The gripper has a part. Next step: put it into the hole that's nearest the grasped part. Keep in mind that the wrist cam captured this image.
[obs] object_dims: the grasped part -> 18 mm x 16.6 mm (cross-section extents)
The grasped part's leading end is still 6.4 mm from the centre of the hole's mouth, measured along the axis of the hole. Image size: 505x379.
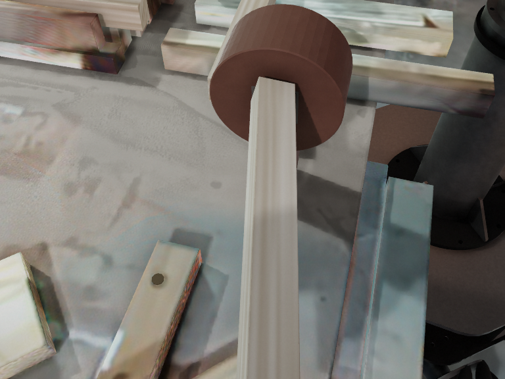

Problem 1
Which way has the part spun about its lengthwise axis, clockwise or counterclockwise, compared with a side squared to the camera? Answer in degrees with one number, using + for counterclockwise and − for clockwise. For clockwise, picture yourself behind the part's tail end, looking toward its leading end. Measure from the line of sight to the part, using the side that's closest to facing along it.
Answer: -15

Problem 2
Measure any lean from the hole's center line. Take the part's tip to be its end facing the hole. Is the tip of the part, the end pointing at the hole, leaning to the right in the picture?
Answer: No

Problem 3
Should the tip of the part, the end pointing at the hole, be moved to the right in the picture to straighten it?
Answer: Yes

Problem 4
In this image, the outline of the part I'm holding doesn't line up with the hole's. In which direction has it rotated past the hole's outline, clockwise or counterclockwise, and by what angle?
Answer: Clockwise, 17°.

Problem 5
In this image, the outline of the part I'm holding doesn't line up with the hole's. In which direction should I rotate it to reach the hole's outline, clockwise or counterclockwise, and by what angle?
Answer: Counterclockwise, 17°.

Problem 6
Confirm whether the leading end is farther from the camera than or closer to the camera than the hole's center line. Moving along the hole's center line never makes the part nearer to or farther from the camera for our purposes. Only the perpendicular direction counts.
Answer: closer

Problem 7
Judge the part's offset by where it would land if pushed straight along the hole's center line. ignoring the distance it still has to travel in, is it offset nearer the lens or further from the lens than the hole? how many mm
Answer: nearer the lens, 14 mm
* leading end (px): [272, 92]
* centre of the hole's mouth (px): [275, 105]
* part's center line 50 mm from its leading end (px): [271, 174]
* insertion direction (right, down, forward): [0.24, -0.78, 0.58]
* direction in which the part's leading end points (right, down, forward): [0.04, -0.82, 0.57]
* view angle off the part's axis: 44 degrees
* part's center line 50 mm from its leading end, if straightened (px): [247, 169]
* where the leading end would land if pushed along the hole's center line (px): [275, 83]
